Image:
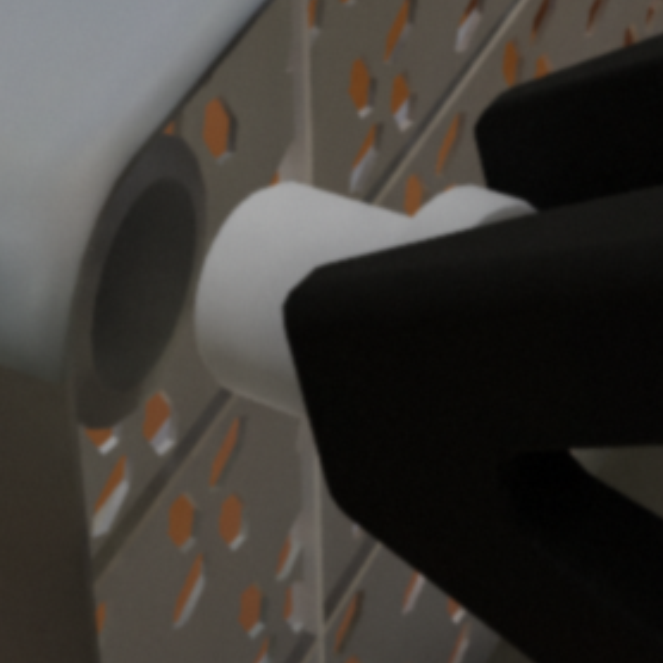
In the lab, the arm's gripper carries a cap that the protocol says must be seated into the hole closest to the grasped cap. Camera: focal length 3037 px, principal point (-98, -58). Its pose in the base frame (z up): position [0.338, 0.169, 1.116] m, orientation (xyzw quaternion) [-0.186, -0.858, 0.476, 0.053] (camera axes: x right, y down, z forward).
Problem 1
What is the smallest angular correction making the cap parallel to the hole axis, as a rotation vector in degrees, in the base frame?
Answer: [-5, -3, 9]

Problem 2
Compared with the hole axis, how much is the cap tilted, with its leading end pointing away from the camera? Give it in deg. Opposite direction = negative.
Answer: +11

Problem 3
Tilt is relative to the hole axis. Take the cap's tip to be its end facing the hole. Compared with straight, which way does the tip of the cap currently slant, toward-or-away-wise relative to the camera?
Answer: Away from the camera

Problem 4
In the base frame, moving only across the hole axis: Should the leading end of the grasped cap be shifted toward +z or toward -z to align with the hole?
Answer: -z

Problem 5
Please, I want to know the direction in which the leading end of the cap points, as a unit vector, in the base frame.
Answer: [0.46, -0.88, -0.10]

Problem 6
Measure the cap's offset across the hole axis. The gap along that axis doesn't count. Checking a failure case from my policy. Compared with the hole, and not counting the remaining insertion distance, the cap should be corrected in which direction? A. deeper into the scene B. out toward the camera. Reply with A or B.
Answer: A

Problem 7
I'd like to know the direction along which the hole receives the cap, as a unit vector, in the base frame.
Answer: [0.60, -0.80, 0.00]

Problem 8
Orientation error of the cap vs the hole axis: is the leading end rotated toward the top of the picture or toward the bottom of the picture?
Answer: up

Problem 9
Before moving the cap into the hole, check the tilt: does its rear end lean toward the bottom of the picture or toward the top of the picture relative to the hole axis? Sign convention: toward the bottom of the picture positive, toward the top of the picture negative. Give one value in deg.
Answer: +2

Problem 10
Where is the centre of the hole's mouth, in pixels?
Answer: (143, 284)

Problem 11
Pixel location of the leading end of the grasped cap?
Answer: (253, 282)

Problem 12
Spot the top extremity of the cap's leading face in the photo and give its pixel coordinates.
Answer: (287, 179)

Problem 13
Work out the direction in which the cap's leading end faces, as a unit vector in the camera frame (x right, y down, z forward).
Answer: [-0.75, -0.21, 0.63]

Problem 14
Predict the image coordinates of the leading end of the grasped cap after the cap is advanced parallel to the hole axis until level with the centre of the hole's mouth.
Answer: (140, 248)

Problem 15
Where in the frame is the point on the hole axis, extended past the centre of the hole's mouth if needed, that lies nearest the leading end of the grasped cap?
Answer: (255, 319)
